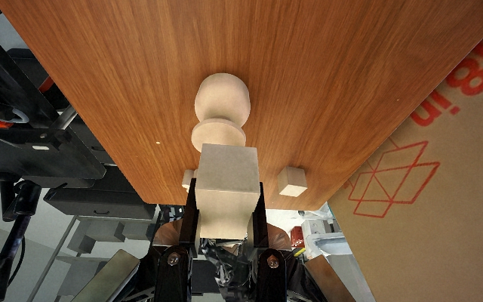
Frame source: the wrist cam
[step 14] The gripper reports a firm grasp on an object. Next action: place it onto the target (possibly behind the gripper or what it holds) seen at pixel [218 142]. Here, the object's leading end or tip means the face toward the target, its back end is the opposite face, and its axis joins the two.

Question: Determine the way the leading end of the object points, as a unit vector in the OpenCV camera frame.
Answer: [0.00, -0.74, 0.67]

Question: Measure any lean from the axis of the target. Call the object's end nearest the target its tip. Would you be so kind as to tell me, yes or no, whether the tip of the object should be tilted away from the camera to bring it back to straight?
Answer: No

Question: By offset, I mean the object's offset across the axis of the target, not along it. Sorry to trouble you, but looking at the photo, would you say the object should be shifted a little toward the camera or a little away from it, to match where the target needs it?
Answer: away

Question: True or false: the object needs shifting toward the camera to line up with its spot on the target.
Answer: False

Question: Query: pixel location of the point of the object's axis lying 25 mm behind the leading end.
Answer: (224, 213)

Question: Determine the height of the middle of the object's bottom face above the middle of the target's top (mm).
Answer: 30.3 mm

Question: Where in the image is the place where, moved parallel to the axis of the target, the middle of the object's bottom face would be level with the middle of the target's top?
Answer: (229, 141)

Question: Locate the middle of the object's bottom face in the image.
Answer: (226, 177)

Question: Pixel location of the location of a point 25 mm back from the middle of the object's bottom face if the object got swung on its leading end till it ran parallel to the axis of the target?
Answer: (223, 215)
